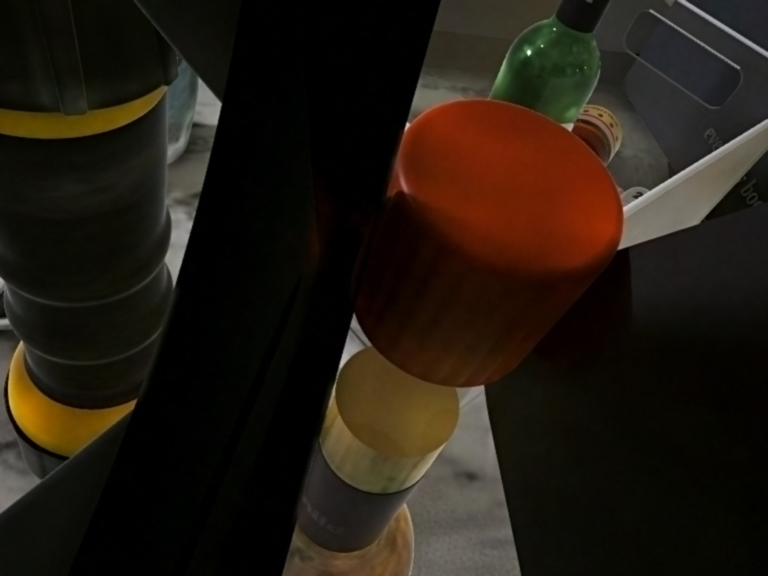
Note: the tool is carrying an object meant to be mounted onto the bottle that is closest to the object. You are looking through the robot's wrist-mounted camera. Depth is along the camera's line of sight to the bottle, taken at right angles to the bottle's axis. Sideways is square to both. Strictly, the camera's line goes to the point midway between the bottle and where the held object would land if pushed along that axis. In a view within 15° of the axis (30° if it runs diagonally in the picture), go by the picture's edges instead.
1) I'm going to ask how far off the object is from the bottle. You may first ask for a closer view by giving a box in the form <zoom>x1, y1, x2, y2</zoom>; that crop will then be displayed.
<zoom>190, 90, 650, 550</zoom>
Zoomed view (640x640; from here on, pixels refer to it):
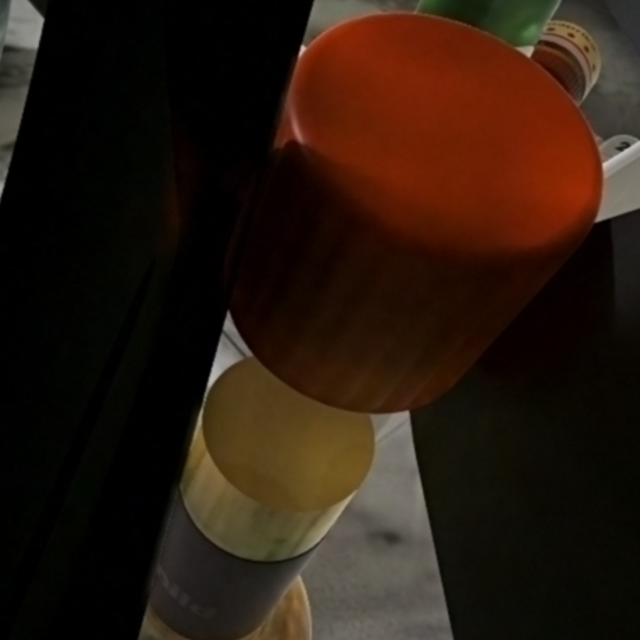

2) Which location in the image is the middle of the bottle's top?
(290, 426)

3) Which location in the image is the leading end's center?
(353, 291)

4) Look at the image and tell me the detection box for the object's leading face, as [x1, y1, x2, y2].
[223, 186, 478, 415]

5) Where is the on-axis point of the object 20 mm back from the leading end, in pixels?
(444, 139)

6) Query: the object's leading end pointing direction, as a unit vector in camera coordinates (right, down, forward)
[-0.23, 0.54, 0.81]

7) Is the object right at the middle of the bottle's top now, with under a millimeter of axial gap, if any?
No

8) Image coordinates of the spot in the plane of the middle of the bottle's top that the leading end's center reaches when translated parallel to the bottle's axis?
(277, 440)

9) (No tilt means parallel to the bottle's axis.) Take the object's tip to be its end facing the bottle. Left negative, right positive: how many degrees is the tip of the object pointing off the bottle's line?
-2°

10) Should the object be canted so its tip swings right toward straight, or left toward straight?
Right

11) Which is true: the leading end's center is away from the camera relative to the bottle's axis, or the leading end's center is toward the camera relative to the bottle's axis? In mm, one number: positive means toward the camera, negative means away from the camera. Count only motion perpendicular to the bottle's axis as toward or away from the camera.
2

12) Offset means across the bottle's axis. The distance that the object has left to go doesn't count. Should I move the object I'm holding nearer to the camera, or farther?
I should move it farther.

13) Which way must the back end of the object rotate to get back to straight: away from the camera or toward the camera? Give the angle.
Away from the camera, 5°

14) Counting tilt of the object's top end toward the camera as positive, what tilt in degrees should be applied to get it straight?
-5°
